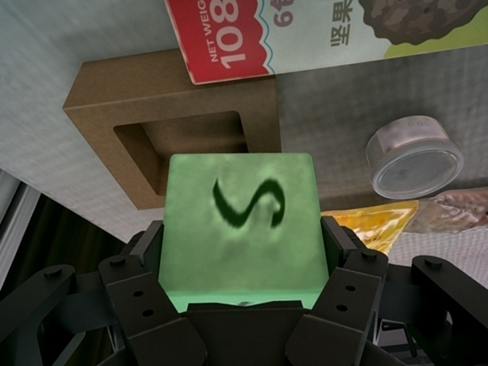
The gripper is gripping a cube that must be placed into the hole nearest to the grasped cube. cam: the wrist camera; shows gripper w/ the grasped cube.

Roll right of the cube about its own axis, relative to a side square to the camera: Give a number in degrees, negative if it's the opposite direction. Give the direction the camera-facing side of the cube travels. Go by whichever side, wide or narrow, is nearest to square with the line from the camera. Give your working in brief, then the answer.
Across its leading end, its midline runs from (180, 187) to (303, 185)
Square to the camera, that would run from (181, 188) to (303, 185)
So it's rolled about 1° right
Final answer: 1
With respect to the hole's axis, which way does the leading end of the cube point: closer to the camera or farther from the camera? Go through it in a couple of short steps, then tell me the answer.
Leading end at (242, 186)
50 mm back along its center line: (244, 271)
If it were straight, that would be at (244, 267)
The difference has a component of 4.0 px farther from the camera
At about 0.8 px/mm, that's 4.0 / 0.8 = 5.0 mm
Its back end leans asin(5.0 / 50) = 6° that way, so its leading end points closer to the camera
Final answer: Closer
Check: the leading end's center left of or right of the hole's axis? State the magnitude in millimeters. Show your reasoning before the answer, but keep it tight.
Leading end at (242, 186), hole at (192, 159)
Gap along the axis ≈ 22.9 mm
Pushed straight in, it lands at (241, 157)
Its miss has a component of 49.1 px right
Scale that way ≈ 1.59 px/mm
Offset = 49.1 / 1.59 = 30.9 mm
Final answer: Right, 30.9 mm
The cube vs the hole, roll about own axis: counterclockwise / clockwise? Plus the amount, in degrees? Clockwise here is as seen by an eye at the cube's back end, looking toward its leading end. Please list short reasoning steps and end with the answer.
Across its leading end, its midline runs from (180, 187) to (303, 185)
Matched to the hole, that would run from (183, 192) to (303, 180)
So it's rolled about 9° clockwise
Final answer: Clockwise, 9°
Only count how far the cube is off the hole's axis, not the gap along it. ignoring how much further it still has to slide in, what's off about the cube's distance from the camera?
it's too close
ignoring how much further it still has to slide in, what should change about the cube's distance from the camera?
make it farther
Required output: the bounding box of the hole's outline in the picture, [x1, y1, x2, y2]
[111, 109, 256, 196]
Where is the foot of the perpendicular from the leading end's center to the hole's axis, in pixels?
(189, 189)
